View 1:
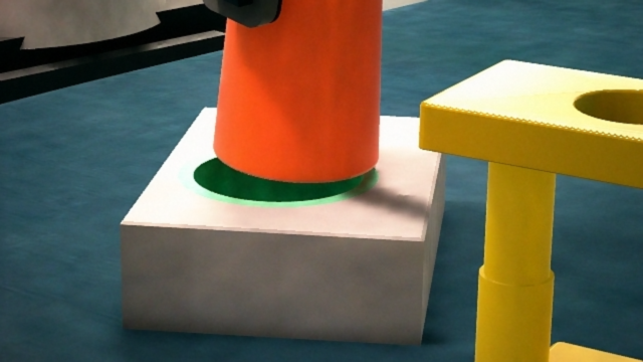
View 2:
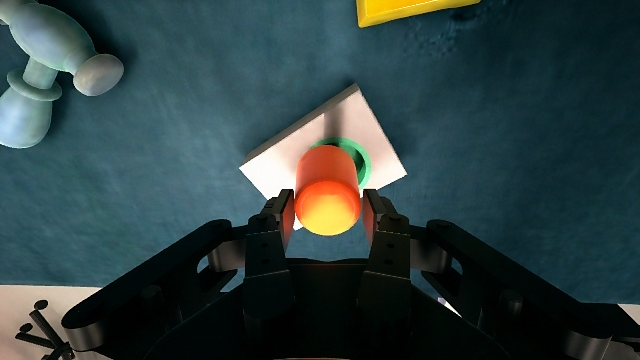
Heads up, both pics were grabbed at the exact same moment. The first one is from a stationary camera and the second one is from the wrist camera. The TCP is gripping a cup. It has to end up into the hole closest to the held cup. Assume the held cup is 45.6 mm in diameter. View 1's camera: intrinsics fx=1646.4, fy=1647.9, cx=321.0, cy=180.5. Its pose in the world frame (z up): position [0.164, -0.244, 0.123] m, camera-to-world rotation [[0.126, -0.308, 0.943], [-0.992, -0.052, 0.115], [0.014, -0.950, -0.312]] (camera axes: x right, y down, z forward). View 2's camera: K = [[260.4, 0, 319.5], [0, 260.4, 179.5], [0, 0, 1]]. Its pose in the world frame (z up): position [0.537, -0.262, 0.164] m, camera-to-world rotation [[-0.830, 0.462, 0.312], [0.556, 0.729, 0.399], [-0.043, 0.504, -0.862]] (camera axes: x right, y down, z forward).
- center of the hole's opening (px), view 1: (278, 174)
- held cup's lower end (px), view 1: (295, 152)
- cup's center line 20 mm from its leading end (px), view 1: (300, 83)
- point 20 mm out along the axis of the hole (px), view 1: (278, 103)
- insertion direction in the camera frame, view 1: [-0.01, 0.95, 0.31]
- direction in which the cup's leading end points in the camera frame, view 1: [-0.07, 0.93, 0.37]
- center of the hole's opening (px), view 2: (335, 170)
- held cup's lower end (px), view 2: (326, 173)
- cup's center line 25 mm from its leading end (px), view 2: (325, 188)
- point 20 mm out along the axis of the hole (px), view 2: (336, 183)
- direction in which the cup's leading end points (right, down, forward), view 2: [0.03, -0.43, 0.90]
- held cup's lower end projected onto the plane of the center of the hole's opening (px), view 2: (326, 170)
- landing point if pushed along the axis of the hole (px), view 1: (295, 167)
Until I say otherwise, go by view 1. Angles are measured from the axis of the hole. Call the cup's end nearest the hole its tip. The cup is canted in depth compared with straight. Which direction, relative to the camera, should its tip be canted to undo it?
Toward the camera
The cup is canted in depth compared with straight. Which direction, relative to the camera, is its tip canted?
Away from the camera
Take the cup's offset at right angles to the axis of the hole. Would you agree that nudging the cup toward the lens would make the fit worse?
No
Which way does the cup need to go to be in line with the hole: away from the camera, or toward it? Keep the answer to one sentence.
It needs to go toward the camera.
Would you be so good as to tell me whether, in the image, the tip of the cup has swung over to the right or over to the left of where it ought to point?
It has swung 3.2° over to the left.
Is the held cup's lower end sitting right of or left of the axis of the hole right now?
right
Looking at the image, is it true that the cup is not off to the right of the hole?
No
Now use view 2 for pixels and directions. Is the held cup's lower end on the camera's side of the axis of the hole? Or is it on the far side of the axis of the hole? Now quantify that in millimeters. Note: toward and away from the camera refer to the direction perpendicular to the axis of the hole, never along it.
0.3 mm to the far side
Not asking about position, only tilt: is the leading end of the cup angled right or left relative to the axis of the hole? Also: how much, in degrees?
0.7° left
